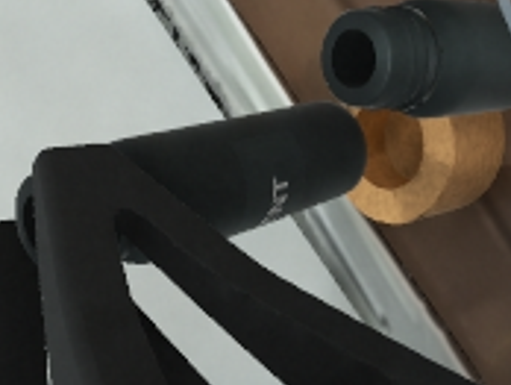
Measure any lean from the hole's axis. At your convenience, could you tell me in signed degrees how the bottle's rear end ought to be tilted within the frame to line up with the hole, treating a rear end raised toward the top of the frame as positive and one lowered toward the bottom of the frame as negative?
+5°

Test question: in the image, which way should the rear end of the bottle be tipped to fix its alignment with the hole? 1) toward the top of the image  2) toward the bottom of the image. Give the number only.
1

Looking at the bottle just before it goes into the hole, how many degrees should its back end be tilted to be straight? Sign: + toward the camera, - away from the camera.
-7°

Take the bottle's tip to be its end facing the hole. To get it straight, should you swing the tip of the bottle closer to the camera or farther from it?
closer

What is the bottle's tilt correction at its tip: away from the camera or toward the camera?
The tip needs 7° toward the camera.

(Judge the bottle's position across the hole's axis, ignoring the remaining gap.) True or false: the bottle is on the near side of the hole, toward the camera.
True
